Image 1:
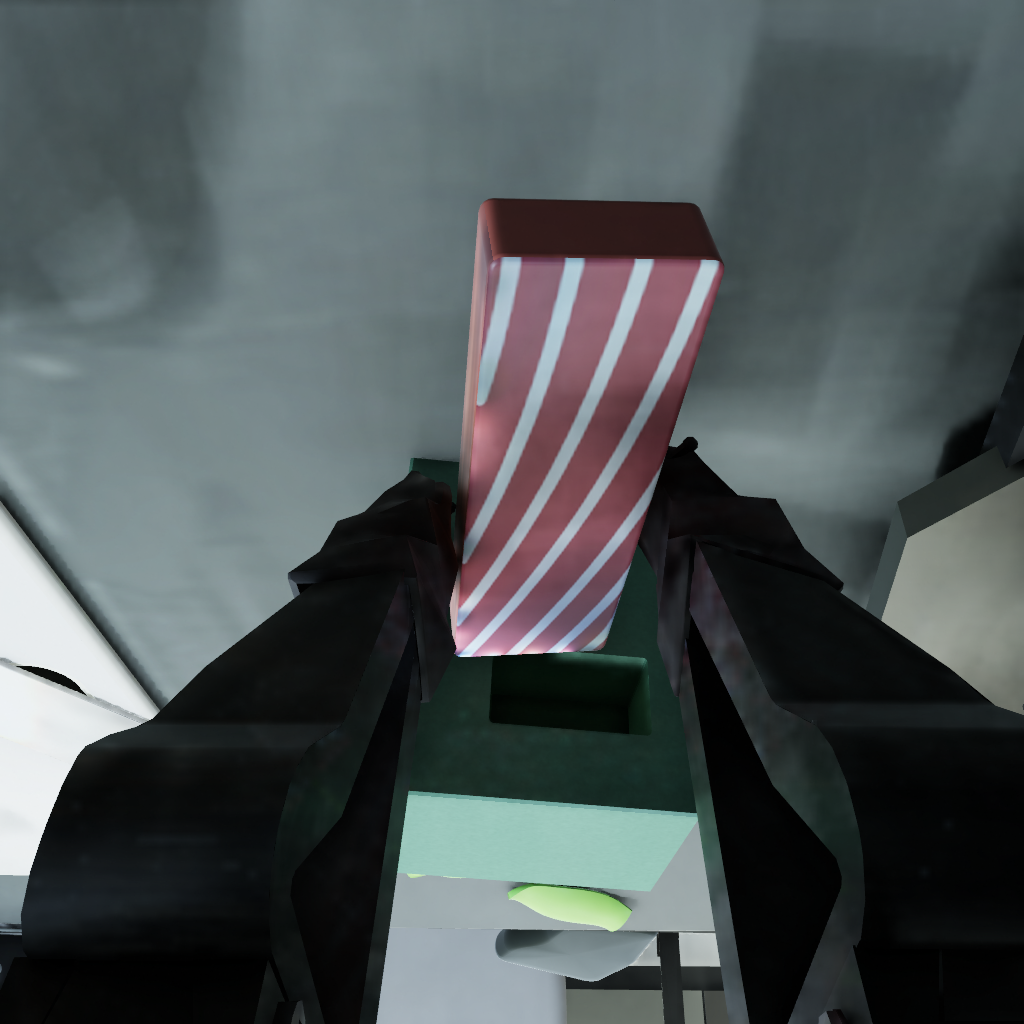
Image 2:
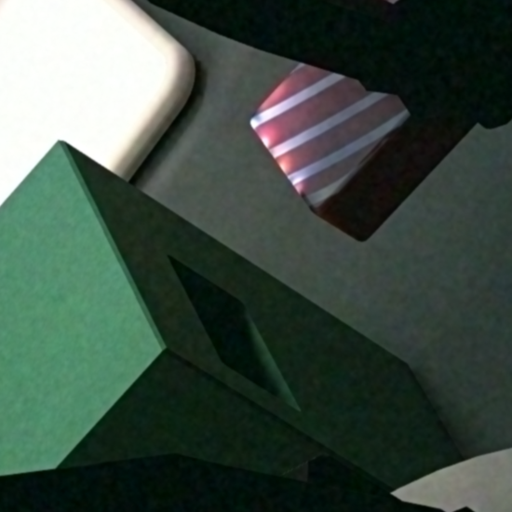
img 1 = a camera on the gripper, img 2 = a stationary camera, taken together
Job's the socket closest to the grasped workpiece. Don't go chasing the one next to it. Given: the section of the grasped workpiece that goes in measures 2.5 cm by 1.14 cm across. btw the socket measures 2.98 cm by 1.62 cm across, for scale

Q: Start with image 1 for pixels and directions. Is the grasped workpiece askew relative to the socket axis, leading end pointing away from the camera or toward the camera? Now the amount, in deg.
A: Toward, 1 deg
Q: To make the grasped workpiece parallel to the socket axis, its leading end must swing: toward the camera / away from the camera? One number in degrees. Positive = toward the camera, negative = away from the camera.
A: -1
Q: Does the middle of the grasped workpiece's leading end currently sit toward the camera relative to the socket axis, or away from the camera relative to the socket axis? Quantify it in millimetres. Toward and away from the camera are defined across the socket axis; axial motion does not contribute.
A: Toward, 3.1 mm
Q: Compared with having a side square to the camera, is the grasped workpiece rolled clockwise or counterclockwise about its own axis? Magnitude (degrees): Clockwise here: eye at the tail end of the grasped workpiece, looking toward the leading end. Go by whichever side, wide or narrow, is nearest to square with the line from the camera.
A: Counterclockwise, 16 deg
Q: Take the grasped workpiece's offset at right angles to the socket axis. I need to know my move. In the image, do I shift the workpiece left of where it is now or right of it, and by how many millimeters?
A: Right of it, 10.4 mm
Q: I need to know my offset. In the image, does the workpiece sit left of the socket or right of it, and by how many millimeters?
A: Left of it, 10.4 mm
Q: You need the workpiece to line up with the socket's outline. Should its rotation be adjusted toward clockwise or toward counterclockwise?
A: It should be adjusted toward clockwise.
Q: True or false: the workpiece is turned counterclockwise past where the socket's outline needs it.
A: True
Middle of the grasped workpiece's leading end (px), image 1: (525, 625)
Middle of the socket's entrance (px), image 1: (570, 689)
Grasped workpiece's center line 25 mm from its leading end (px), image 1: (543, 531)
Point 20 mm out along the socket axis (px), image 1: (588, 632)
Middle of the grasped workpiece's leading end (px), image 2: (303, 182)
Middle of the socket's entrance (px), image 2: (232, 331)
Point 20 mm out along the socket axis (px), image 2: (323, 232)
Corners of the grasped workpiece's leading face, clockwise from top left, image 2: (245, 119), (294, 150), (363, 247), (313, 216)
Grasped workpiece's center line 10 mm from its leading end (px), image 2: (349, 133)
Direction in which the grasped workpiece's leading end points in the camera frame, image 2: [-0.65, 0.72, 0.25]
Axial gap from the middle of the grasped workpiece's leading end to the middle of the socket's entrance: 21.7 mm
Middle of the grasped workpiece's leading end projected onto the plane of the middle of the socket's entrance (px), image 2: (207, 289)
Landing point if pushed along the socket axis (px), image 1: (512, 689)
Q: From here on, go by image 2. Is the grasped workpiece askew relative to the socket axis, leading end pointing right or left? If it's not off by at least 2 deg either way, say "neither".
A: neither
